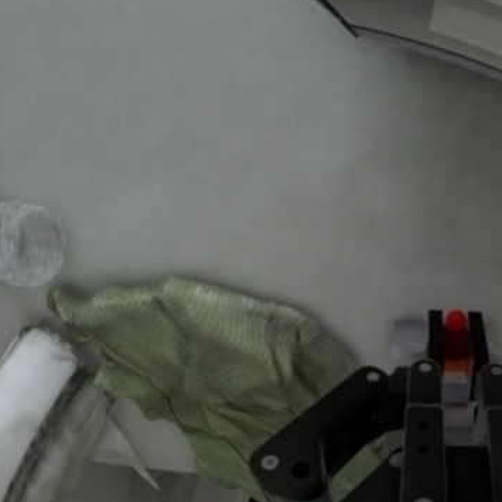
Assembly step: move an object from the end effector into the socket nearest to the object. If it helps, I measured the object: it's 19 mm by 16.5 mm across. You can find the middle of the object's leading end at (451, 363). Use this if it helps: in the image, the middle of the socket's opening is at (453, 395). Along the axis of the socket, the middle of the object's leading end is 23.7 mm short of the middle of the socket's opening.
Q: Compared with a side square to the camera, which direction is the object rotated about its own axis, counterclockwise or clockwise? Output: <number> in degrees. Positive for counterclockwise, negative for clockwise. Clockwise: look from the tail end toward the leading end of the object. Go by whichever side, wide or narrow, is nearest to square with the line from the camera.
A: 7

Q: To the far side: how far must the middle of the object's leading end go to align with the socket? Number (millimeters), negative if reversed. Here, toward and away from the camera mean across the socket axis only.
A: -0.2

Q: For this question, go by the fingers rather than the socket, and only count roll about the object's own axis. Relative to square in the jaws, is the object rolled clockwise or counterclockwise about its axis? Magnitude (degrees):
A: Counterclockwise, 2 deg

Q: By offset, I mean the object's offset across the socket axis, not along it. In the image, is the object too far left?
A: Yes

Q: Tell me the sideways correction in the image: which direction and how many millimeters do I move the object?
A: Right, 2.8 mm

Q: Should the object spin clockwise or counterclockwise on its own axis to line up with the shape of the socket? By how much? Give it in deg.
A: 0 deg

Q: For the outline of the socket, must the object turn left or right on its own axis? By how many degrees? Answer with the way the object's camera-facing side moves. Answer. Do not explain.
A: 0 deg
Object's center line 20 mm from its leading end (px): (455, 330)
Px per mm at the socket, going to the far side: 1.5
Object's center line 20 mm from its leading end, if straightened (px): (454, 332)
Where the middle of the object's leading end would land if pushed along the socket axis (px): (448, 394)
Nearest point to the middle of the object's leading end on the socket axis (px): (457, 364)
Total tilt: 4 deg
